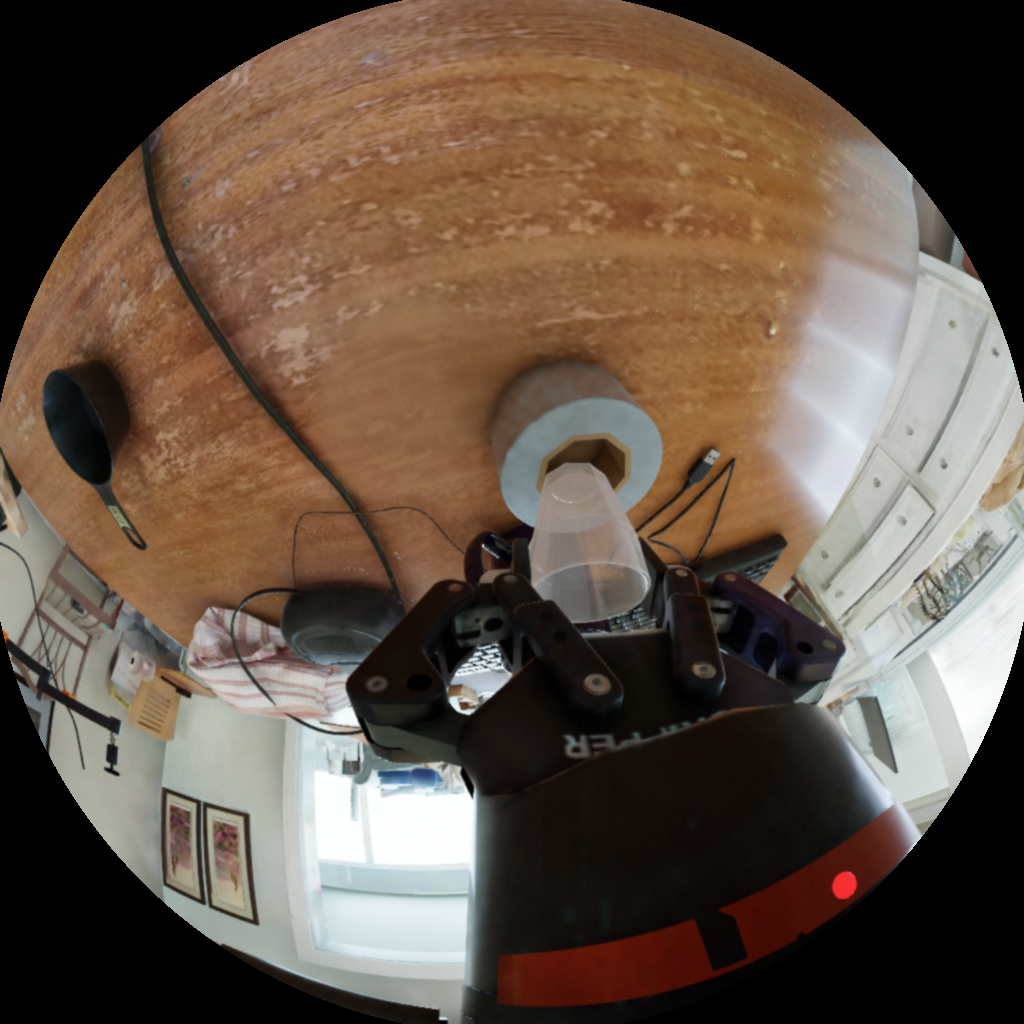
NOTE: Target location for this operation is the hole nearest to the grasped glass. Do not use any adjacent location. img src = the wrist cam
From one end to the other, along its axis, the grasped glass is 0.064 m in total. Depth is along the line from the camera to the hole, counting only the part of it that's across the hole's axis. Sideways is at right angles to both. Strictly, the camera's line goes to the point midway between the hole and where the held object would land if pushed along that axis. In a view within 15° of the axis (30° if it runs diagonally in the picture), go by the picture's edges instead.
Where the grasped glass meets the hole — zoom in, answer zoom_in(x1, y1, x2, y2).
zoom_in(460, 420, 690, 650)
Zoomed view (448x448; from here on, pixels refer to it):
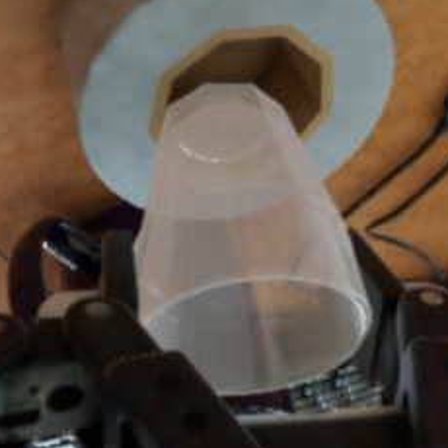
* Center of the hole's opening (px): [245, 107]
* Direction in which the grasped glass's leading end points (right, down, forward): [0.01, -0.74, 0.67]
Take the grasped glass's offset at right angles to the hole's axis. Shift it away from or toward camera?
Away
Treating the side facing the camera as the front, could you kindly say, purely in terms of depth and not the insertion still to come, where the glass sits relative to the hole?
In front of it
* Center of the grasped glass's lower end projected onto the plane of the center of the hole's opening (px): [213, 107]
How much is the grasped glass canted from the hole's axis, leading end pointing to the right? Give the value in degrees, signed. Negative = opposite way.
9
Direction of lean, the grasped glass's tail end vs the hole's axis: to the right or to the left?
Left
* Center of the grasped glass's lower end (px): [222, 128]
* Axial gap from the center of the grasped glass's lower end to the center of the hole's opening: 8.7 mm
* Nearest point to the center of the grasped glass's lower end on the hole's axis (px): [254, 127]
